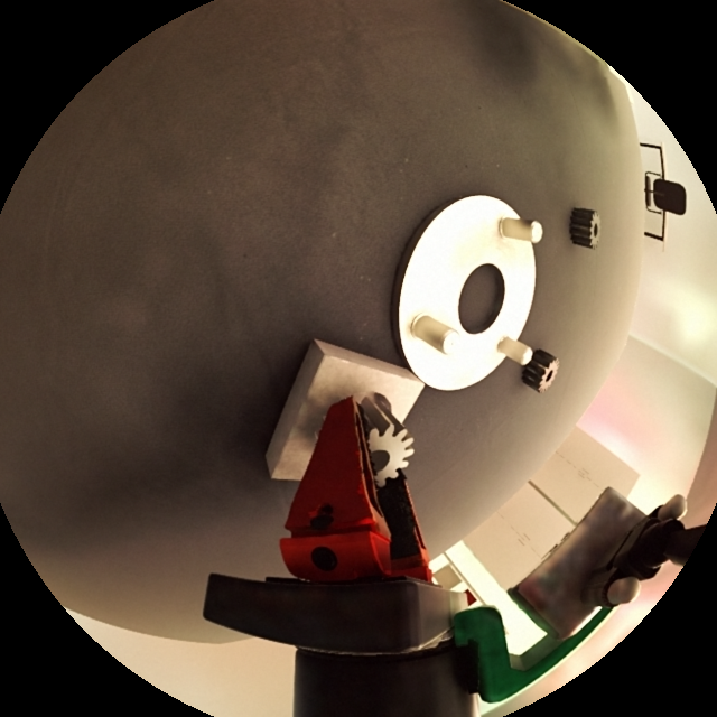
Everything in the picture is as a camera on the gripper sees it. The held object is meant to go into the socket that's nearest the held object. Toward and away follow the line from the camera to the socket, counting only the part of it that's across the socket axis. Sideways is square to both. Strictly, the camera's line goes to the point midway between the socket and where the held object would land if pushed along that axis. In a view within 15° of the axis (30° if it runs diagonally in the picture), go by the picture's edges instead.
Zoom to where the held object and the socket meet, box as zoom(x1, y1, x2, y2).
zoom(280, 350, 450, 520)
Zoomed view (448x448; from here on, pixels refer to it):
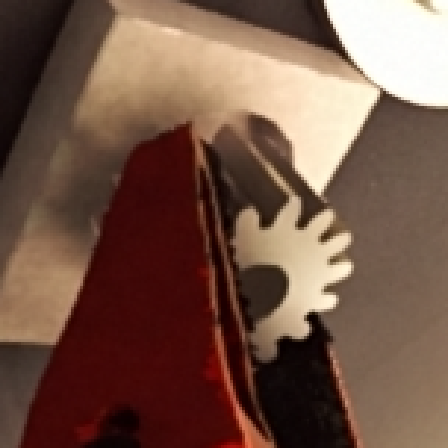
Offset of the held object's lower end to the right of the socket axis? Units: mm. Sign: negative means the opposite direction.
-4.1
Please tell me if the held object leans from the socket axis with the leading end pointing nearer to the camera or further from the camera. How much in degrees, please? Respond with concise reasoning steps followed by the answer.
If it were straight, the held object would be seen about 48° from end-on
It's seen about 44° from end-on
Its tail end leans 48 - 44 = 4° nearer to the camera, so its leading end points further from the camera
Final answer: Further, 4°
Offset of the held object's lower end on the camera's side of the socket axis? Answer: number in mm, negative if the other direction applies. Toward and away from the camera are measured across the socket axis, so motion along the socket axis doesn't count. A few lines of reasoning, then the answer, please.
Leading end at [193, 213], socket at [205, 196]
Gap along the axis ≈ 7.1 mm
Pushed straight in, it lands at [179, 192]
Its miss has a component of 18.1 px nearer to the camera
Scale that way ≈ 3.27 px/mm
Offset = 18.1 / 3.27 = 5.5 mm
Final answer: +5.5
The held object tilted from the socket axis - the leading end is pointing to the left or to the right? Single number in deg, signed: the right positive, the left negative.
0
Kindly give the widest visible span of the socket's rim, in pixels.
203 px
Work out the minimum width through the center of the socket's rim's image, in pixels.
139 px
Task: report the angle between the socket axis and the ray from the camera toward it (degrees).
47°
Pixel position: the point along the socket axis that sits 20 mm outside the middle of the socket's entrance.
[248, 259]
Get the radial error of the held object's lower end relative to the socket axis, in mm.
6.9 mm
